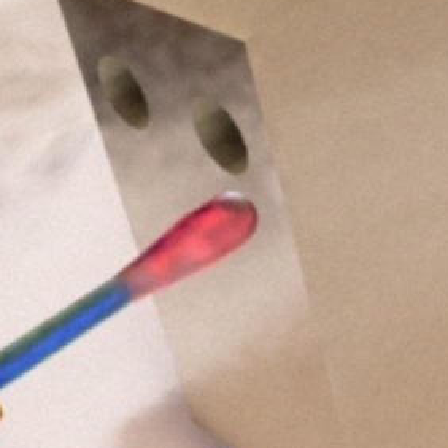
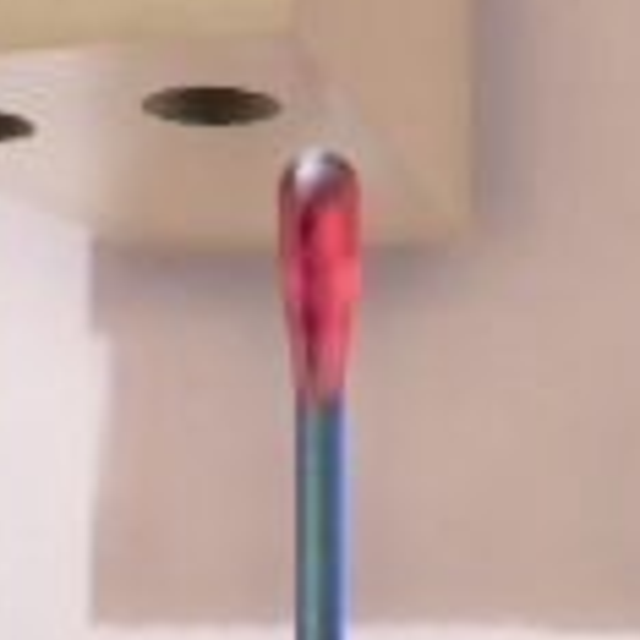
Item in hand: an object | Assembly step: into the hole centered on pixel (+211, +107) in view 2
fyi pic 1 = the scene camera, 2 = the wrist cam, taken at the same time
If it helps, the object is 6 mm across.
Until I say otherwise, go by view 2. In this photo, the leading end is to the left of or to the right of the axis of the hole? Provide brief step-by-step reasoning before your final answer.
Leading end at (318, 151), hole at (211, 107)
Gap along the axis ≈ 2.1 mm
Pushed straight in, it lands at (318, 122)
Its miss has a component of 108.0 px to the right
Scale that way ≈ 14.28 px/mm
Offset = 108.0 / 14.28 = 7.6 mm
Answer: Right

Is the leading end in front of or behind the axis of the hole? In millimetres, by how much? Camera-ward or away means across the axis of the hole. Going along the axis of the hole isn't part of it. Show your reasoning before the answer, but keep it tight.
View 2: leading end at (318, 151), hole at (211, 107)
View 1: leading end at (251, 205), hole at (219, 135)
Let g be the gap along the axis, d the offset away from view 2's camera, and s the offset to the right in view 2
s ≈ 7.6 mm
In view 2 it looks 2.9 mm out along the axis: 0.96 g + 0.26 d - 0.01 s = 2.9
In view 1 it looks 8.3 mm across the axis (down is positive): 0.64 d + 0.77 s = 8.3
Solving: g = 2.1 mm, d = 3.8 mm
Answer: Behind, 3.8 mm

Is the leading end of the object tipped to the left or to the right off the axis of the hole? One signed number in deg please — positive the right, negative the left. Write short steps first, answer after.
Leading end at (318, 151)
30 mm back along its center line: (319, 570)
If it were straight, that would be at (316, 570)
The difference has a component of 2.5 px to the right
At about 13.96 px/mm, that's 2.5 / 13.96 = 0.2 mm
Its back end leans asin(0.2 / 30) = 0° that way
Answer: 0

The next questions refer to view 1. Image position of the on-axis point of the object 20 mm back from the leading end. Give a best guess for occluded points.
(105, 301)

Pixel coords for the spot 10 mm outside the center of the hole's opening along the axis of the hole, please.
(148, 179)

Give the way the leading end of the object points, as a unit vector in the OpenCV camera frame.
[0.74, -0.49, 0.47]

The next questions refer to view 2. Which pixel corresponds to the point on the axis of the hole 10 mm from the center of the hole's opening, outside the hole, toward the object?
(210, 253)

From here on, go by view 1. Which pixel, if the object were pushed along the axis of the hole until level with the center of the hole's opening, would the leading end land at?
(266, 196)

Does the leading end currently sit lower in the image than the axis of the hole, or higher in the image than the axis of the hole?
Lower
